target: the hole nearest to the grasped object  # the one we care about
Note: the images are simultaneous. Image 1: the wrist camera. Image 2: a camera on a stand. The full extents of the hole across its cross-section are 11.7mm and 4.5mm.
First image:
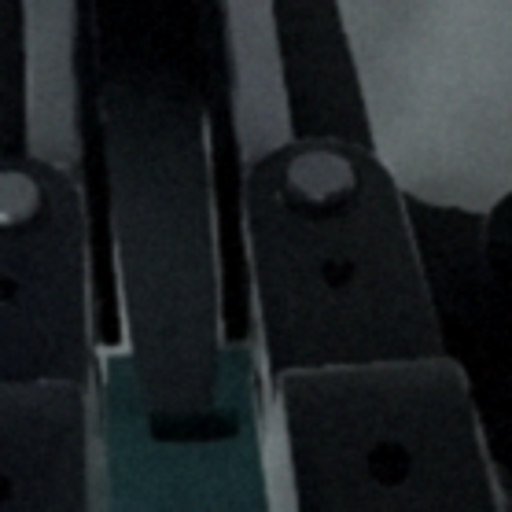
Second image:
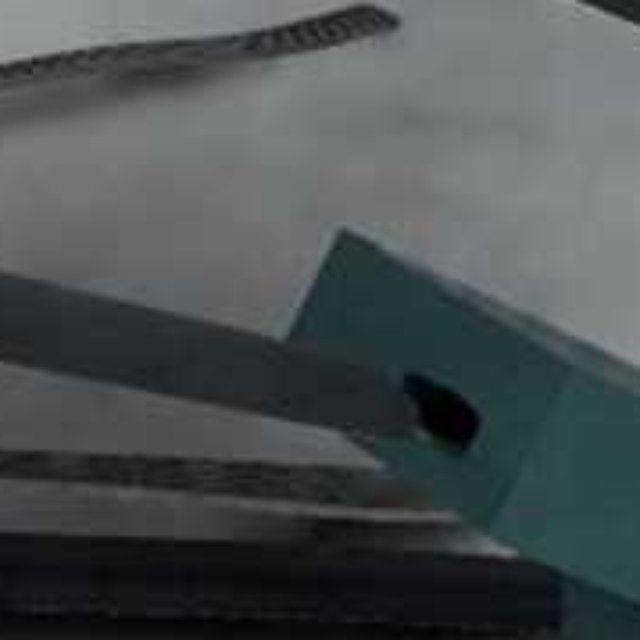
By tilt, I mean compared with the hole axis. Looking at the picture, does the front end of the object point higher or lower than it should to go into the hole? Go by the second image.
higher
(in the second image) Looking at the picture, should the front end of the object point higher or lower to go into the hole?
lower
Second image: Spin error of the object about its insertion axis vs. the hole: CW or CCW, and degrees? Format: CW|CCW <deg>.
CW 5
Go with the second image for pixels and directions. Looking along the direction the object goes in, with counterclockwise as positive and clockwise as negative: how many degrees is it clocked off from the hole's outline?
-5°
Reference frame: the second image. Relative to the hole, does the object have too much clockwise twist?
Yes.
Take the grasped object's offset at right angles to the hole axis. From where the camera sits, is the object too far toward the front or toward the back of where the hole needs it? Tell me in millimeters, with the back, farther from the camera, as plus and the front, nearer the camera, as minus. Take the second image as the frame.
-2 mm
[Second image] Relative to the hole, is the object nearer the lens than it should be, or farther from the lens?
Nearer
